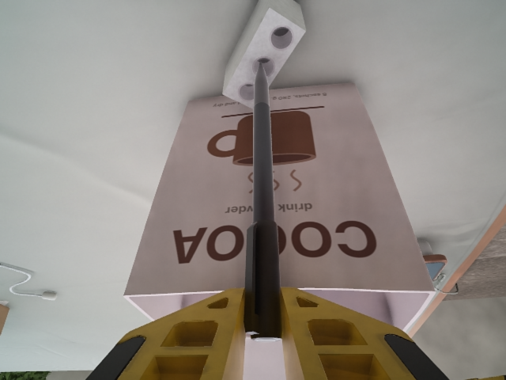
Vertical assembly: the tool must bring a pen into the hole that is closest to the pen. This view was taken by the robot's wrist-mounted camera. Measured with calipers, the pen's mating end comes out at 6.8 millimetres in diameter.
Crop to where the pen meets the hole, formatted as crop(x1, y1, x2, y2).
crop(220, 20, 320, 120)
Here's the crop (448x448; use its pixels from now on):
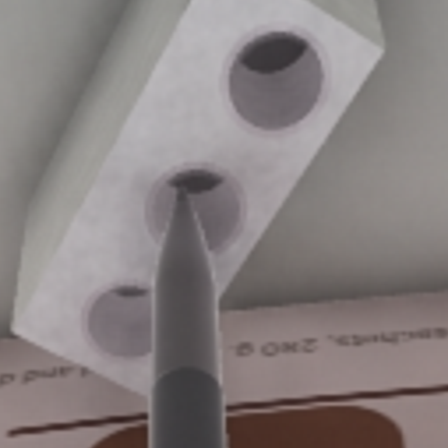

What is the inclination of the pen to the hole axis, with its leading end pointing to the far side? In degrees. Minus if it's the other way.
-4.6

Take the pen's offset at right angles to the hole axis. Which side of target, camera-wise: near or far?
Near.

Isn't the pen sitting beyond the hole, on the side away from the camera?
No
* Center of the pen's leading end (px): (182, 188)
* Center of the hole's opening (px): (196, 212)
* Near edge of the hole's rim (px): (195, 168)
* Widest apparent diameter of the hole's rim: 88 px
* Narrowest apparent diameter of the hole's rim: 83 px
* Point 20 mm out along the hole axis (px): (197, 293)
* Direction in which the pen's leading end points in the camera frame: [0.01, -0.83, 0.56]
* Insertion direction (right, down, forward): [0.01, -0.78, 0.62]
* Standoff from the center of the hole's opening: 0.0 mm
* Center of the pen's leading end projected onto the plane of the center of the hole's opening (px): (182, 188)
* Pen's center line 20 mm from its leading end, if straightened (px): (183, 269)
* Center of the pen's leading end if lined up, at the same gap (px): (196, 212)
